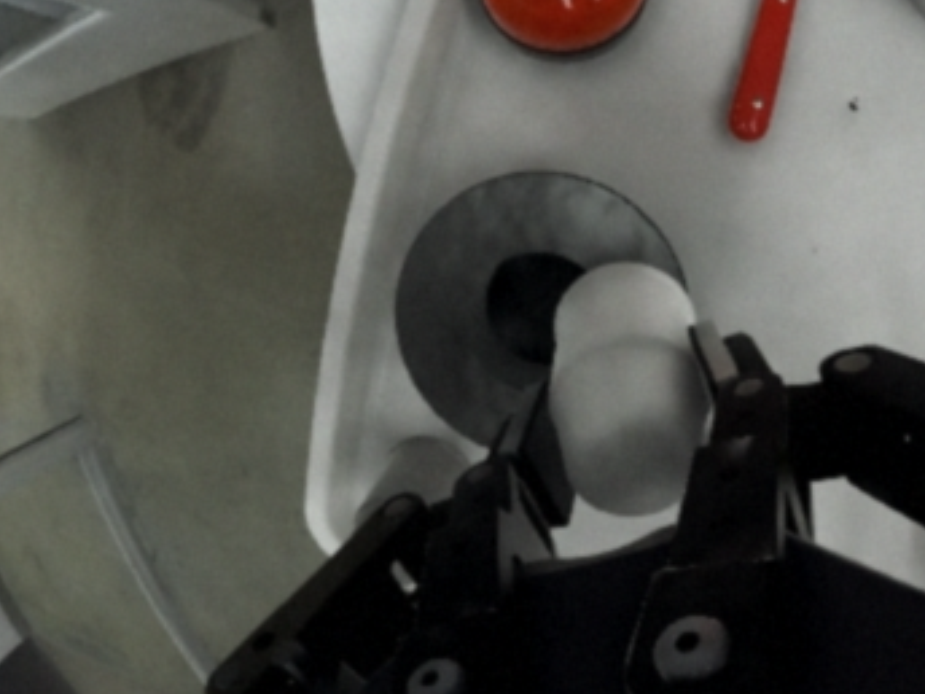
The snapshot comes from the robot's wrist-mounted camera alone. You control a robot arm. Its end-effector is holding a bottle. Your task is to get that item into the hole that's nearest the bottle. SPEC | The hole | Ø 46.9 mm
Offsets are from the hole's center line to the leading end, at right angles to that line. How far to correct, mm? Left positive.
27.3 mm
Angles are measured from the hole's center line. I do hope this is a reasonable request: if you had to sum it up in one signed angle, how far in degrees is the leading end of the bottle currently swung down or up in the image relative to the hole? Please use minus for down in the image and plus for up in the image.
+11°
